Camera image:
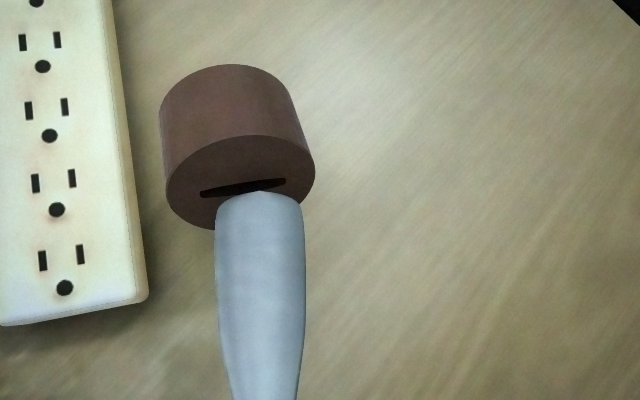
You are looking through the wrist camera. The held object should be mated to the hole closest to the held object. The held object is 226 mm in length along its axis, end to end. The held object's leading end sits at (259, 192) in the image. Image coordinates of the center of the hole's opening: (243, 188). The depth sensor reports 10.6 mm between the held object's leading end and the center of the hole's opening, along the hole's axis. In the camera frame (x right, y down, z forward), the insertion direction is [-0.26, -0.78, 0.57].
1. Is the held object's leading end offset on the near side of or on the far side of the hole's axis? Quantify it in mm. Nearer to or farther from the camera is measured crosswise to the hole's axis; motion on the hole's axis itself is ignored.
Near side, 9.9 mm
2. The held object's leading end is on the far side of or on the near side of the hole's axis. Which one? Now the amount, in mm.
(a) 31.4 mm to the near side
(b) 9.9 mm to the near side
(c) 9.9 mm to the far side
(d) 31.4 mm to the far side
b
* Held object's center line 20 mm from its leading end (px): (260, 255)
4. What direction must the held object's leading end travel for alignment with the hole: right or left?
Left
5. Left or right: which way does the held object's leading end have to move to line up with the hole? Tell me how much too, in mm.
Left, 4.1 mm
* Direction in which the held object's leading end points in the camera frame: [-0.09, -0.79, 0.61]
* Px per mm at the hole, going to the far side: 2.1
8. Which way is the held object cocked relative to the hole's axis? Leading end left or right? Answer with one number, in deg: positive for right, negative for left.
10
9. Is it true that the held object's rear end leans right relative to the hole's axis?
No
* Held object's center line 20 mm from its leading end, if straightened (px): (275, 254)
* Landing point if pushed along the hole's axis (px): (252, 164)
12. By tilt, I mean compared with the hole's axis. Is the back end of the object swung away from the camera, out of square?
No
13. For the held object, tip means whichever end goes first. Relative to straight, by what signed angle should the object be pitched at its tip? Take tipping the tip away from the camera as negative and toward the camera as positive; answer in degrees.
+2°
